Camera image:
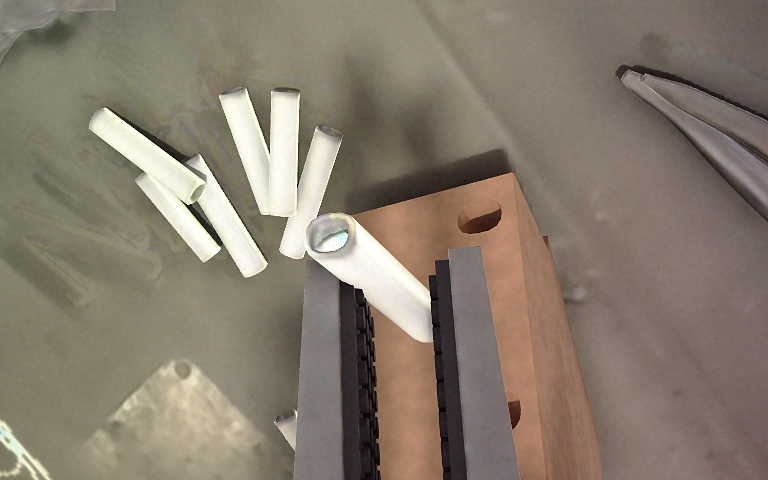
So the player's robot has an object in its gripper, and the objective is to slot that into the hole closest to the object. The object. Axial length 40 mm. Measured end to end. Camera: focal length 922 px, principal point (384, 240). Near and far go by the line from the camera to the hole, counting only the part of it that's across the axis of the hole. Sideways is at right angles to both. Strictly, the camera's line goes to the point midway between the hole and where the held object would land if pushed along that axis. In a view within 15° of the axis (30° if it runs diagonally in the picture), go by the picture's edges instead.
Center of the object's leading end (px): (432, 324)
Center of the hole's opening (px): (494, 412)
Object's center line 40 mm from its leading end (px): (329, 235)
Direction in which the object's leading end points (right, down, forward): [0.37, 0.37, 0.85]
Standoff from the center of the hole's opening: 39.5 mm
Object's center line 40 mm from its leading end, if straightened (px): (329, 171)
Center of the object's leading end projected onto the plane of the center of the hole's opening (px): (501, 428)
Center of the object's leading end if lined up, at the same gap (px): (424, 307)
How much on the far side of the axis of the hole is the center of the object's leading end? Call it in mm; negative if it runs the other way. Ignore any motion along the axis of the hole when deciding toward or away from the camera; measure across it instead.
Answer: -4.0
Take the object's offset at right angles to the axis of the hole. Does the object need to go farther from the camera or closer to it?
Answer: Farther from the camera, by 4.0 mm.
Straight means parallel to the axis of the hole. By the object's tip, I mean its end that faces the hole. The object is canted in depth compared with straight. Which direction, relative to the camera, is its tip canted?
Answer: Away from the camera
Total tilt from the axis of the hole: 15°
